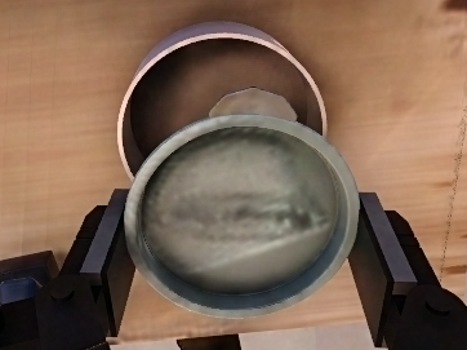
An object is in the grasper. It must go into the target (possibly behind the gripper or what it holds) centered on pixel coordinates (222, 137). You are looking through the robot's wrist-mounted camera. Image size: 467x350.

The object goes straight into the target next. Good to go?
No. Move the object 1 mm left and 20 mm towards the camera. Then push it straight in.

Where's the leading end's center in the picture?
(239,209)

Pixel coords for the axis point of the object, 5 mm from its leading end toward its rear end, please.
(241,218)

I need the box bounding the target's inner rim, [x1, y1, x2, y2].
[122, 38, 322, 223]

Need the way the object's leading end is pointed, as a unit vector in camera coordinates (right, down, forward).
[-0.04, -0.34, 0.94]

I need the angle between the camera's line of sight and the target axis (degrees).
23°

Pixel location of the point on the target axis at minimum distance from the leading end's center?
(224,148)

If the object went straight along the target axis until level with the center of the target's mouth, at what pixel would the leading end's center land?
(236,196)

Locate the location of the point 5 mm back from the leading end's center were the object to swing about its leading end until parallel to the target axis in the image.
(241,218)
